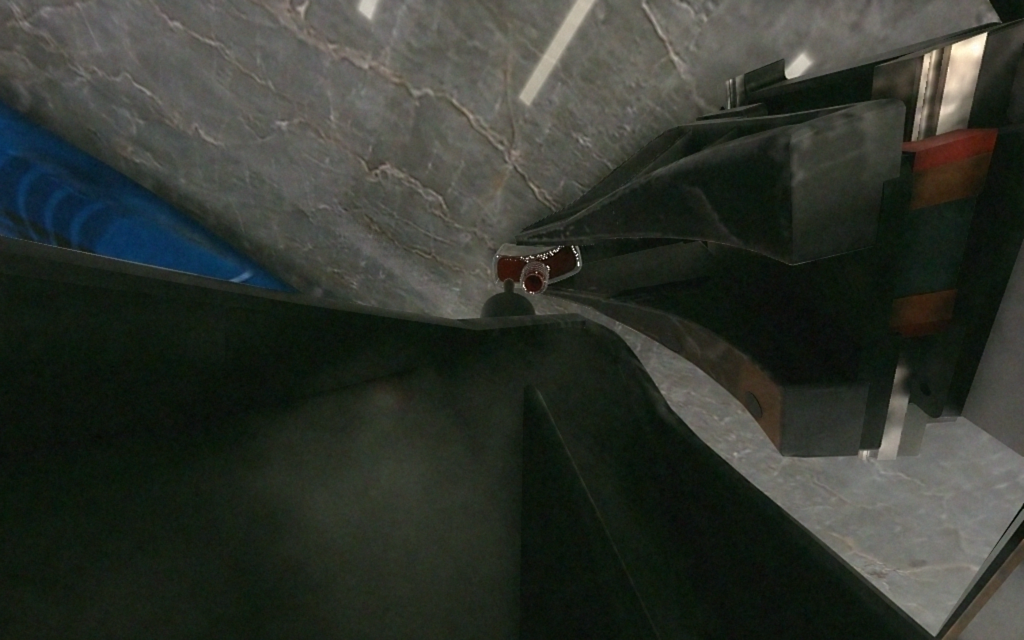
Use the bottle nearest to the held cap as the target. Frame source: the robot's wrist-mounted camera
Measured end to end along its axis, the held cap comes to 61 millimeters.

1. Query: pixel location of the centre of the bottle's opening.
(533,283)
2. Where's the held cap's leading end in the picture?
(508,282)
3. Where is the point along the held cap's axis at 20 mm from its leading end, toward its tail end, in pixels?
(507,309)
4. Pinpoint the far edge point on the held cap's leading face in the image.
(507,288)
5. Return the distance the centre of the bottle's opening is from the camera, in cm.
13.5 cm
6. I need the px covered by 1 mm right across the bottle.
2.4
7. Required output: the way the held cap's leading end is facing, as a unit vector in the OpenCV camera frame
[0.01, -0.48, 0.88]
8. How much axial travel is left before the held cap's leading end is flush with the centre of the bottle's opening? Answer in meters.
0.0234 m
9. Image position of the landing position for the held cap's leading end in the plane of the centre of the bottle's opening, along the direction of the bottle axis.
(516,261)
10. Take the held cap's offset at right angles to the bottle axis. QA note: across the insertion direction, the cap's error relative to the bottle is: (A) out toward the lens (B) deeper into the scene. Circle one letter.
A
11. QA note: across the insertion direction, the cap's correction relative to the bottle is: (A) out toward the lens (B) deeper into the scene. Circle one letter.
B
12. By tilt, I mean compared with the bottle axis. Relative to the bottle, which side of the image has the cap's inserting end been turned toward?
Left
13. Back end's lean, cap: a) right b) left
a
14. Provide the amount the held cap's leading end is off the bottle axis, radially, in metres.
0.0115 m
